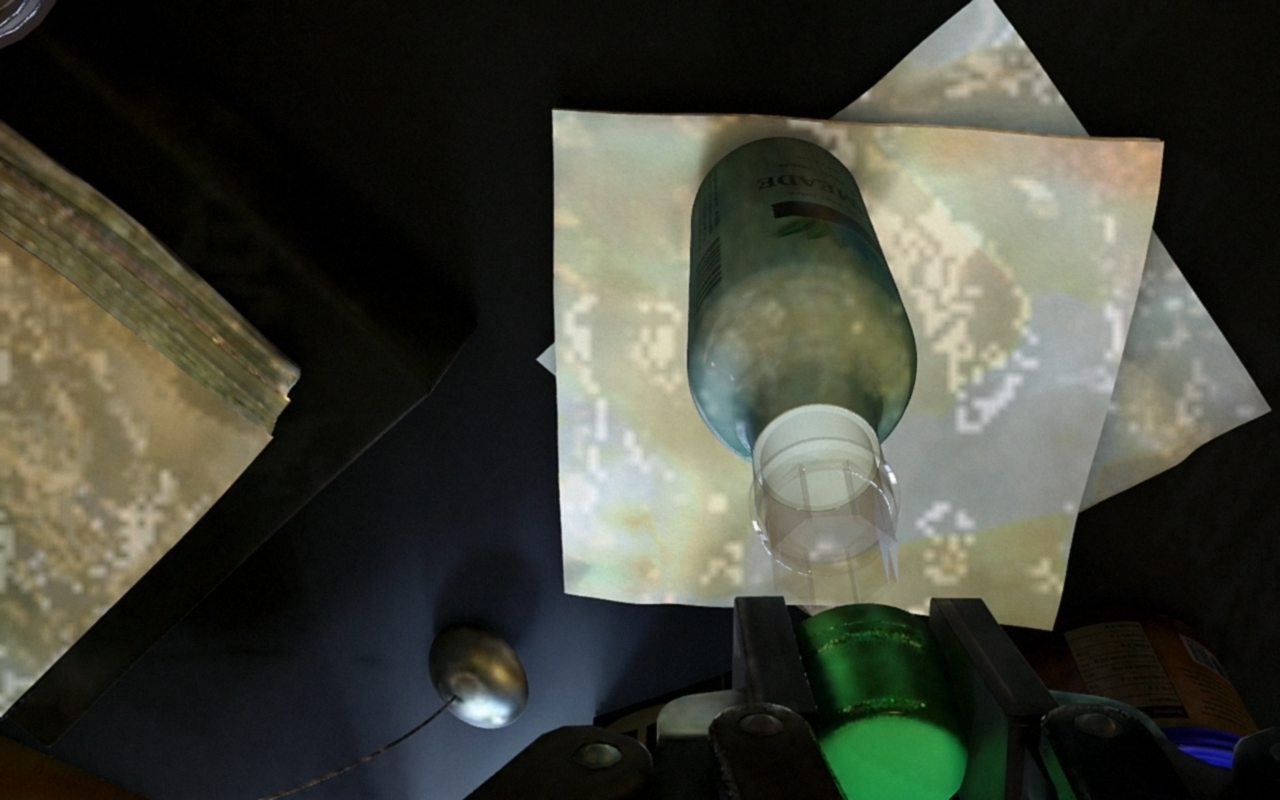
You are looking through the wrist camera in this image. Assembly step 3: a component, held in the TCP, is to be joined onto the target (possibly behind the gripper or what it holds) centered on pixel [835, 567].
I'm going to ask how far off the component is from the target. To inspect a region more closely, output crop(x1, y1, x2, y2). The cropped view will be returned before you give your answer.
crop(660, 430, 1030, 800)
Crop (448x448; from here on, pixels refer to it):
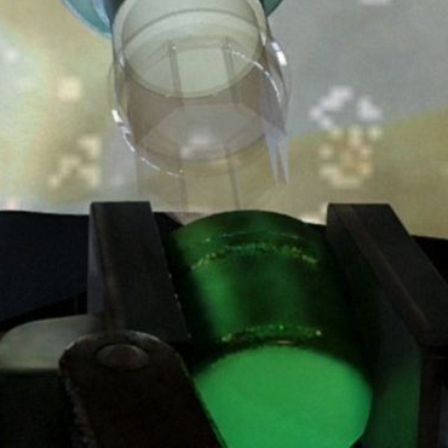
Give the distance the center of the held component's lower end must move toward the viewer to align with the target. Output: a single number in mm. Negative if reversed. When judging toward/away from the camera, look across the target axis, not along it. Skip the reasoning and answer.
+8
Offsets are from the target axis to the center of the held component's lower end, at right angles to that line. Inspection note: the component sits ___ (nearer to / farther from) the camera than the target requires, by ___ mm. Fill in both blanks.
Farther from, 8 mm
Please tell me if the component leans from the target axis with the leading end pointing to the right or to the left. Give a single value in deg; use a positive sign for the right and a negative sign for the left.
-3
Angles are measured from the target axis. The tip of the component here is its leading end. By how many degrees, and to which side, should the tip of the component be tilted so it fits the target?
3° to the right
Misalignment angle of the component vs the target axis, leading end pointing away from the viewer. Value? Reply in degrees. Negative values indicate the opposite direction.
-4
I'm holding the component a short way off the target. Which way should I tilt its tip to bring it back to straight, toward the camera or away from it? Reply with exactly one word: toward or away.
away
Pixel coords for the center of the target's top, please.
[212, 165]
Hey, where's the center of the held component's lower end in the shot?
[236, 283]
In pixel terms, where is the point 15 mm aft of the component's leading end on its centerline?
[261, 381]
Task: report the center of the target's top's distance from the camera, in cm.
17.7 cm
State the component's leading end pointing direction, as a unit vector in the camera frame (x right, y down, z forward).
[-0.02, -0.54, 0.84]
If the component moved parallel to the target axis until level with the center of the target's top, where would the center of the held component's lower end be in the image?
[224, 210]
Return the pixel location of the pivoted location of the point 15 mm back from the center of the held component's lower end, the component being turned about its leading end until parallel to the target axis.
[252, 376]
